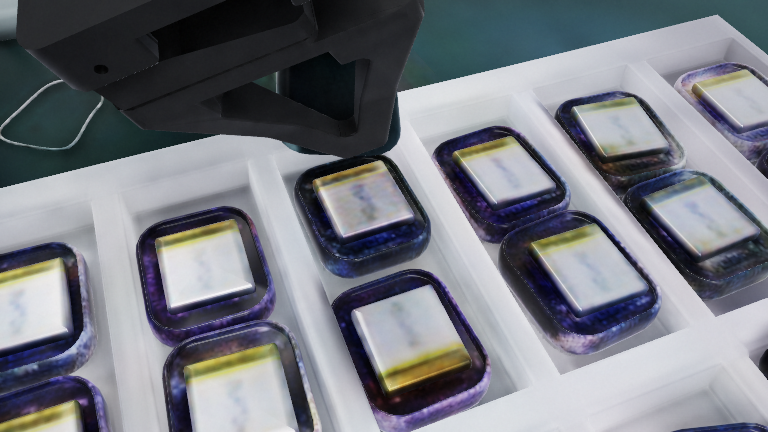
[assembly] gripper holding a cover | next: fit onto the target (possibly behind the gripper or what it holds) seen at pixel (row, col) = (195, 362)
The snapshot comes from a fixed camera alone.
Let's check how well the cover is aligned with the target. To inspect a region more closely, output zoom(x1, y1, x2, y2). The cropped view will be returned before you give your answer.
zoom(160, 0, 520, 360)
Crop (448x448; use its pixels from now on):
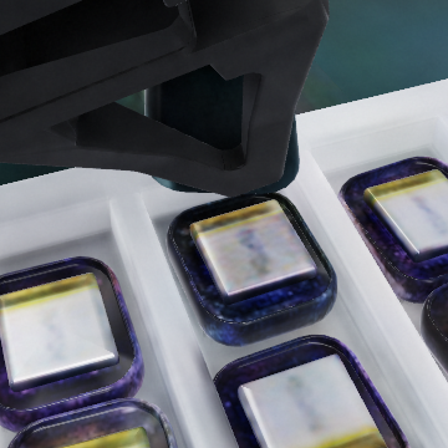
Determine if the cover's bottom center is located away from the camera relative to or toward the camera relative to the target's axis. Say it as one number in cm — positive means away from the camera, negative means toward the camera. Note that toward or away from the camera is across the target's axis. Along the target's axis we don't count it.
1.35
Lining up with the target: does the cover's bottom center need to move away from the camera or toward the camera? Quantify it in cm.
toward, 1.35 cm
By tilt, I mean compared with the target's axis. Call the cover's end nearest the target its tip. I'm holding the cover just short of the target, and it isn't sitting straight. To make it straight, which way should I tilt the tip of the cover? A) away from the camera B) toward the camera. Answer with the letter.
B
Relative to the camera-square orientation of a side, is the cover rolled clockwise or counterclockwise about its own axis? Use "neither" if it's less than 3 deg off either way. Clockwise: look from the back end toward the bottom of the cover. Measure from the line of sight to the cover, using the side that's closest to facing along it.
counterclockwise
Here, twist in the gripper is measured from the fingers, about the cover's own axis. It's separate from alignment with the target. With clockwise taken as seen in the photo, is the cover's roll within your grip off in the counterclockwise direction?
No
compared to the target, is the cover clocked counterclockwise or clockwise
clockwise
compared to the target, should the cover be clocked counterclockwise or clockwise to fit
counterclockwise
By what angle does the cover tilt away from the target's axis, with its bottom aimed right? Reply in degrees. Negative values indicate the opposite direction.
-6
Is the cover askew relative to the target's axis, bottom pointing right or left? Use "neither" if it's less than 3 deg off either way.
left
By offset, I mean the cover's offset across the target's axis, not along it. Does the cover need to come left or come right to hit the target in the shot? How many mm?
Right, 6.8 mm
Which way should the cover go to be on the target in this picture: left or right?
right
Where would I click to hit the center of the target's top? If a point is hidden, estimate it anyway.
(252, 243)
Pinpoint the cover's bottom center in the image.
(221, 119)
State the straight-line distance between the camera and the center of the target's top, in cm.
24.1 cm
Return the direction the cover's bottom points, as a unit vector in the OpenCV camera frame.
[-0.12, 0.50, 0.86]
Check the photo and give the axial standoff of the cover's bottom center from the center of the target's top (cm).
3.22 cm
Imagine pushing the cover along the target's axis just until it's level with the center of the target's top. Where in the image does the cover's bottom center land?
(226, 209)
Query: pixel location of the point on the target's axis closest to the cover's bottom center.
(249, 152)
